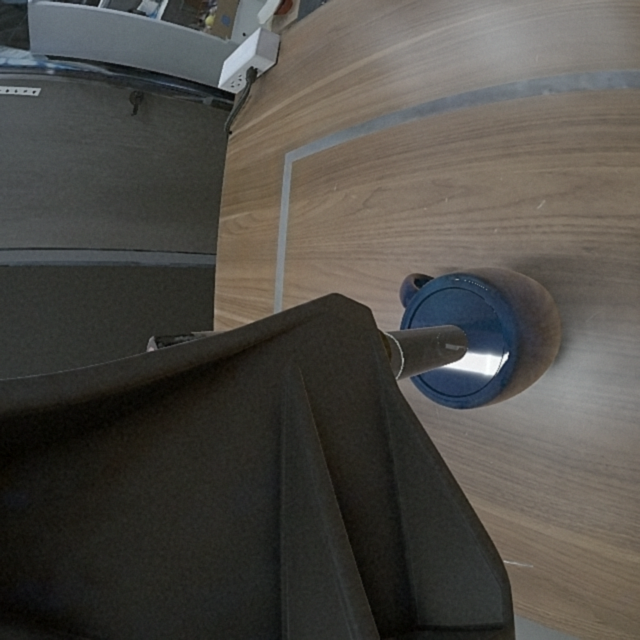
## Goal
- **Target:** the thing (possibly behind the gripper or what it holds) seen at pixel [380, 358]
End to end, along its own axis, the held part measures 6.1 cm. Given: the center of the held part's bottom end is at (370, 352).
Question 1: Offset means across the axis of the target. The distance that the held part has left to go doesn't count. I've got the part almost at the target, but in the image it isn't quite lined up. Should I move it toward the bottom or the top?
bottom

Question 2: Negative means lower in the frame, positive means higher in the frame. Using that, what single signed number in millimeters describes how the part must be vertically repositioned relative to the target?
-2 mm

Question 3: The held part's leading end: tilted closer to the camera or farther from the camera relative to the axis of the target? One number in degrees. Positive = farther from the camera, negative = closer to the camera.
0

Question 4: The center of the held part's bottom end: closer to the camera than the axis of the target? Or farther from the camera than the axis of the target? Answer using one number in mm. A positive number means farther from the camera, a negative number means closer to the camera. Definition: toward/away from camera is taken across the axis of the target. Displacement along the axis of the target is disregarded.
-11

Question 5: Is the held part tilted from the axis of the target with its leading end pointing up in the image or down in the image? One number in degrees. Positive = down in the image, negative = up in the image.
0
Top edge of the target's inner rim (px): (376, 333)
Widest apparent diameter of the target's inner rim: 50 px
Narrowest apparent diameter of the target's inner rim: 39 px
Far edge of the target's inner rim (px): (362, 361)
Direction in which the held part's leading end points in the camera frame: [0.75, -0.04, 0.66]
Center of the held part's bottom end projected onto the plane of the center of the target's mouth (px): (404, 346)
